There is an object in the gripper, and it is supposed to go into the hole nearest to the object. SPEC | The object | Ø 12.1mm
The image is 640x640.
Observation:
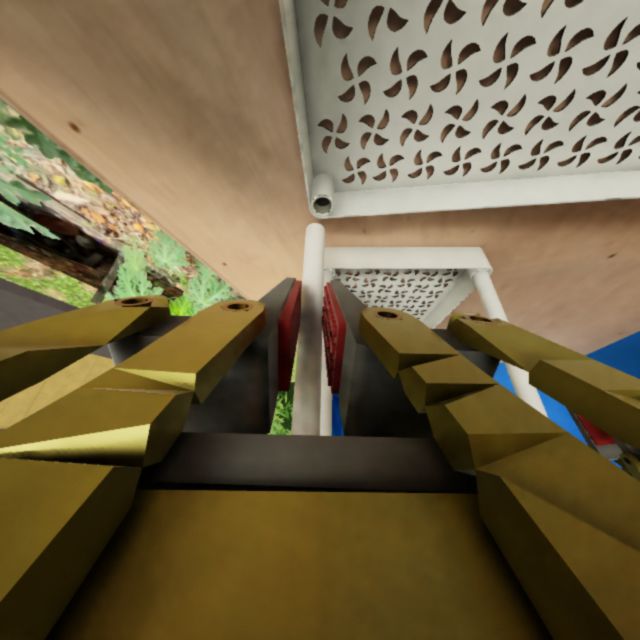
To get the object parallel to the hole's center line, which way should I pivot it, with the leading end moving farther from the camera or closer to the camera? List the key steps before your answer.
If it were straight, the object would be seen about 40° from end-on
It's seen about 44° from end-on
Its tail end leans 44 - 40 = 4° farther from the camera, so its leading end points closer to the camera
So: Farther
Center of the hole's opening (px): (322, 206)
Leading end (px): (315, 230)
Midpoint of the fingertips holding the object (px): (312, 303)
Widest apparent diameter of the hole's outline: 18 px
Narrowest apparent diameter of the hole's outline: 16 px
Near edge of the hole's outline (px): (322, 197)
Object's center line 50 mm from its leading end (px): (312, 298)
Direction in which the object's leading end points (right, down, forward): [0.03, -0.91, 0.41]
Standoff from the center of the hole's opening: 24.2 mm
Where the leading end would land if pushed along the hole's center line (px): (316, 206)
